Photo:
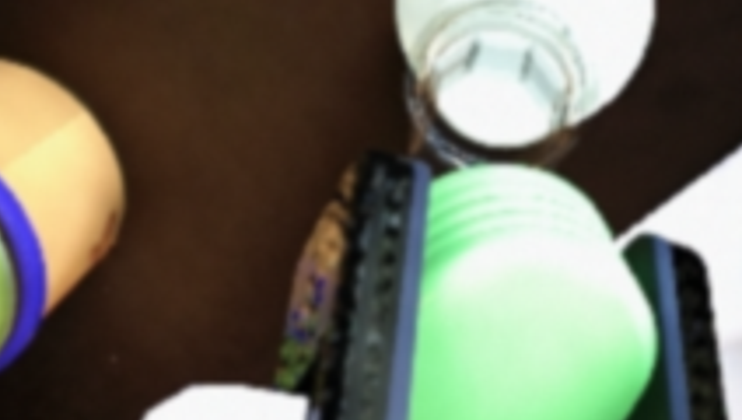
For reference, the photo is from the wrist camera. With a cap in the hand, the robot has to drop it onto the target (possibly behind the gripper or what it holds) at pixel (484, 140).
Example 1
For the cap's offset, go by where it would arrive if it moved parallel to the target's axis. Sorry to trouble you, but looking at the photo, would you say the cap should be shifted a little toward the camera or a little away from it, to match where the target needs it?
toward

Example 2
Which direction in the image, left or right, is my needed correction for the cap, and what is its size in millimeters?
Left, 4.1 mm

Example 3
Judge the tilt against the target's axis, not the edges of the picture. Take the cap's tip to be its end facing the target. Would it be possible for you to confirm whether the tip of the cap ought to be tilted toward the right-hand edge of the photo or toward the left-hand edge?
It ought to be tilted toward the right-hand edge.

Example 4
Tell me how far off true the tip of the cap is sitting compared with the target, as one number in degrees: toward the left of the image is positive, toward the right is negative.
15°

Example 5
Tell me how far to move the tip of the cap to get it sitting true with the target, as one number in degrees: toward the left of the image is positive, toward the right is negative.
-15°
